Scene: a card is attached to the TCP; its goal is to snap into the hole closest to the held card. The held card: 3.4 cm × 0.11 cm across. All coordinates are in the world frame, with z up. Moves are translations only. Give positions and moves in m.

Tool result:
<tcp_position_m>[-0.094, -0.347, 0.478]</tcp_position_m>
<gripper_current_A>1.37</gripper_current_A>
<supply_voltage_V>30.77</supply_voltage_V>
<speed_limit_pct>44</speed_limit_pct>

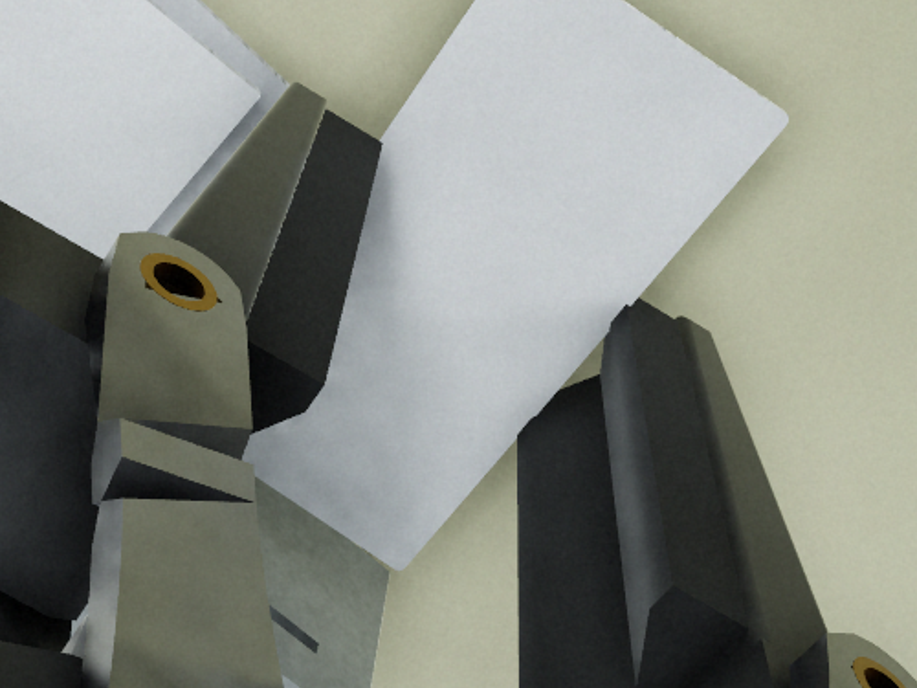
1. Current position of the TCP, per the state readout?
[-0.094, -0.347, 0.478]
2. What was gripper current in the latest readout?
1.37 A
